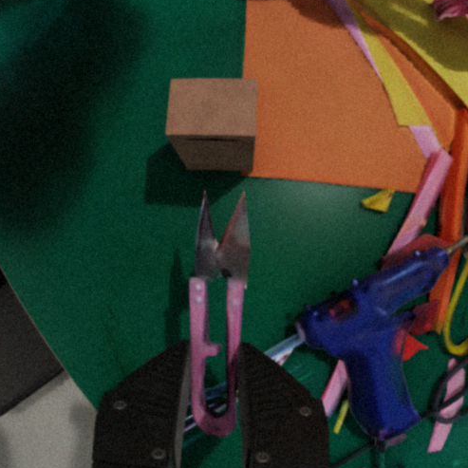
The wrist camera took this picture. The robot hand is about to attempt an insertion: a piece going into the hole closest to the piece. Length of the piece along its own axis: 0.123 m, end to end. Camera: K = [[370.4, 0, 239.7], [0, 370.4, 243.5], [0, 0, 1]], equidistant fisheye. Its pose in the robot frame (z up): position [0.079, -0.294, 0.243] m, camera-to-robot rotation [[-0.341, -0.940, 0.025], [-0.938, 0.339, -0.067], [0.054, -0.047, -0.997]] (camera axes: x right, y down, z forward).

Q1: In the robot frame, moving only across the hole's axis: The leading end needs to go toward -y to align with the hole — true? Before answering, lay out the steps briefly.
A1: Move to the right ≈ -6.6 mm, along [-0.37, -0.93, -0.02]
Move away from the viewer ≈ 1.6 mm, along [0.01, 0.01, -1.00]
y: -6.6 × -0.93 + 1.6 × 0.01 = 6.2 mm
=> No

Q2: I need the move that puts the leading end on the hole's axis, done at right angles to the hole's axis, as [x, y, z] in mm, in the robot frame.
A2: [2.5, 6.1, -1.5]

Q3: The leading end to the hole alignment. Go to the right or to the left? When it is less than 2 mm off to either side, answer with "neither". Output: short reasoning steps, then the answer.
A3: Leading end at [224, 189], hole at [213, 139]
Gap along the axis ≈ 25.9 mm
Pushed straight in, it lands at [226, 139]
Its miss has a component of 13.3 px to the right
Scale that way ≈ 2.01 px/mm
Offset = 13.3 / 2.01 = 6.6 mm
=> Left

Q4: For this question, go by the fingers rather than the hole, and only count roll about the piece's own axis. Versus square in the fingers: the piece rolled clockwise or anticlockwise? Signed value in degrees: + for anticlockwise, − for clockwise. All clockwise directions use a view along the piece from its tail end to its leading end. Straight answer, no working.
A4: +15

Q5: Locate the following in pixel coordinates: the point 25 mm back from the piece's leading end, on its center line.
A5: [222, 241]

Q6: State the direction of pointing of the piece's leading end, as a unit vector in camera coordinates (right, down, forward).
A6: [0.03, -1.00, 0.05]
